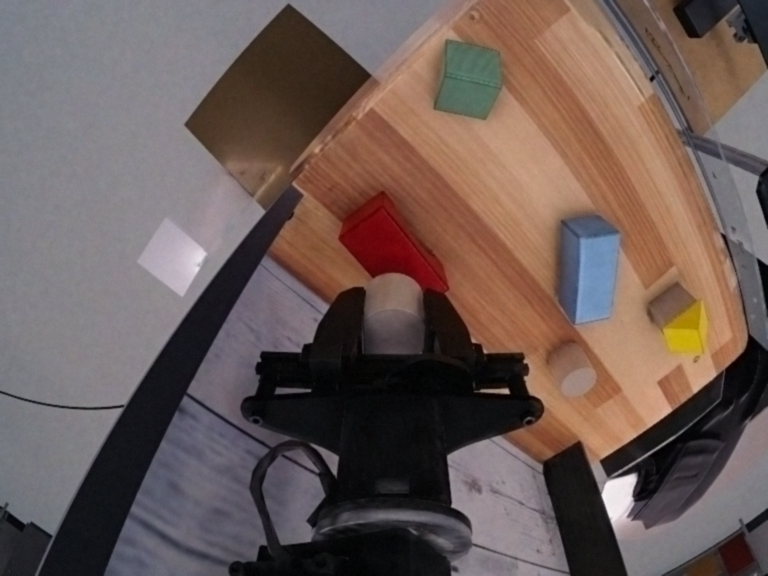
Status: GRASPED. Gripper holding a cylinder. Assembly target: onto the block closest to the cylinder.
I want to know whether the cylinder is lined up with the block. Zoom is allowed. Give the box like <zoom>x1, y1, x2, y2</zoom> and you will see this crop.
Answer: <zoom>310, 170, 500, 360</zoom>
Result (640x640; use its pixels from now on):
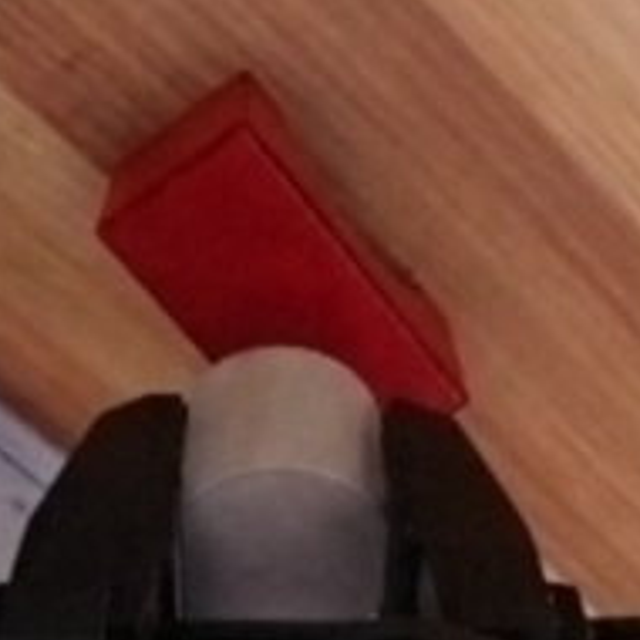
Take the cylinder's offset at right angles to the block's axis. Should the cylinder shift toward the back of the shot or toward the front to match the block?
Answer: Toward the front
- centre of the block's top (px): (288, 321)
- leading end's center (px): (278, 435)
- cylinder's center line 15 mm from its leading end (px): (278, 497)
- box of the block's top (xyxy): [89, 118, 474, 498]
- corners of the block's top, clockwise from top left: (89, 233), (245, 118), (474, 405), (325, 498)
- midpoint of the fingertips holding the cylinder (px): (278, 462)
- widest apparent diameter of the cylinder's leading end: 207 px
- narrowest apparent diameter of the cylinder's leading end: 174 px
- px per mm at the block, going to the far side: 5.8
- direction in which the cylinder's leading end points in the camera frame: [0.02, -0.51, 0.86]
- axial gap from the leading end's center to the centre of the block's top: 28 mm
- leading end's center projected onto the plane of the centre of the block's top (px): (277, 341)
